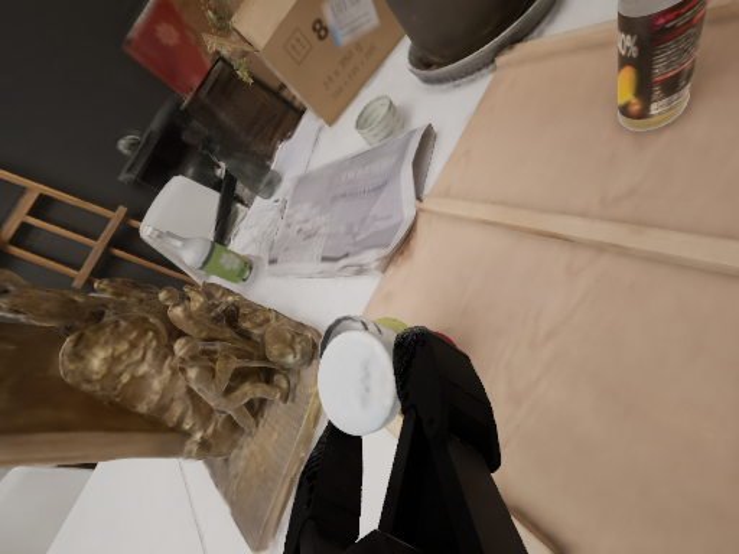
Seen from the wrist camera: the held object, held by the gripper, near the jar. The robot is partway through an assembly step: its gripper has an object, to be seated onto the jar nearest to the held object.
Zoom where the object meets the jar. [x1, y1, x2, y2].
[240, 224, 570, 554]
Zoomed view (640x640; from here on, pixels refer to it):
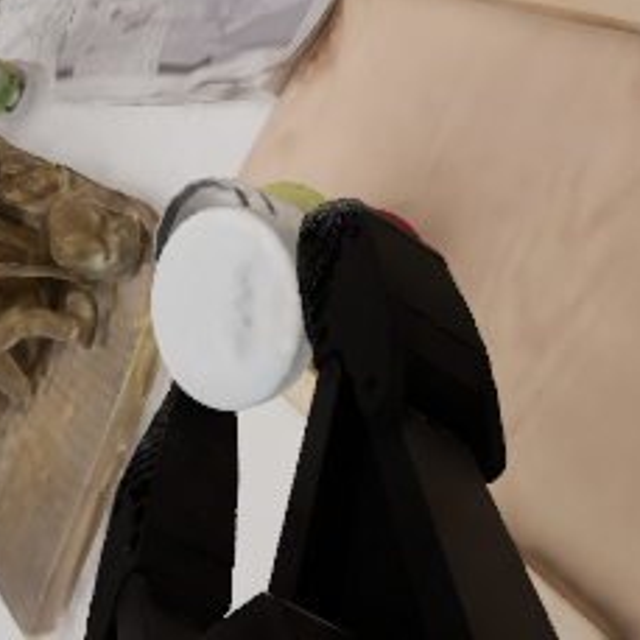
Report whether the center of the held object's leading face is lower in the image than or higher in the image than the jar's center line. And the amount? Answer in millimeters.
lower, 18 mm
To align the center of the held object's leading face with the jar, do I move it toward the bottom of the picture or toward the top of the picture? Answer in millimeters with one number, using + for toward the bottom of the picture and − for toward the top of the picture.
-18
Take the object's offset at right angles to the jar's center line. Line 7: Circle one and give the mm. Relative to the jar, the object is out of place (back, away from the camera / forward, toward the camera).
Forward, toward the camera, 53 mm
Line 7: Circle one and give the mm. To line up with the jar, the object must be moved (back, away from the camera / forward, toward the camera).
Back, away from the camera, 53 mm
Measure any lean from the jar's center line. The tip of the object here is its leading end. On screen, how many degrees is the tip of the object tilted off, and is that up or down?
10.8°, up
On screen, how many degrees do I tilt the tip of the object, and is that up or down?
10.8°, down
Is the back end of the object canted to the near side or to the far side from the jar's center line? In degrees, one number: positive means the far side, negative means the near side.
-2.9
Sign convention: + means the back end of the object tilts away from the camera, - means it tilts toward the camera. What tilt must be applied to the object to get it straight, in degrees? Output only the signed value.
+2.9
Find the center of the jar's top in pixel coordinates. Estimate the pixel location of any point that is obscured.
[196, 237]
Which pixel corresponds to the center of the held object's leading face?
[239, 301]
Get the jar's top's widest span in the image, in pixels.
128 px
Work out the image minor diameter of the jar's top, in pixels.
89 px
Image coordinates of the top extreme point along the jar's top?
[213, 176]
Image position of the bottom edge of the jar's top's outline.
[178, 301]
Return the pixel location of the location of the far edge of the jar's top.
[155, 227]
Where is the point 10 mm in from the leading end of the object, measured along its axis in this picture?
[219, 303]
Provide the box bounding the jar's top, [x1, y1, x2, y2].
[152, 177, 245, 301]
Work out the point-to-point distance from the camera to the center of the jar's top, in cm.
24.8 cm
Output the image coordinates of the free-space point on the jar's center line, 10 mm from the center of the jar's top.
[180, 232]
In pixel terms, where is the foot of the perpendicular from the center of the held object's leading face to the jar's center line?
[148, 222]
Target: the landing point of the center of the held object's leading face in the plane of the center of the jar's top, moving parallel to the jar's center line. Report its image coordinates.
[287, 311]
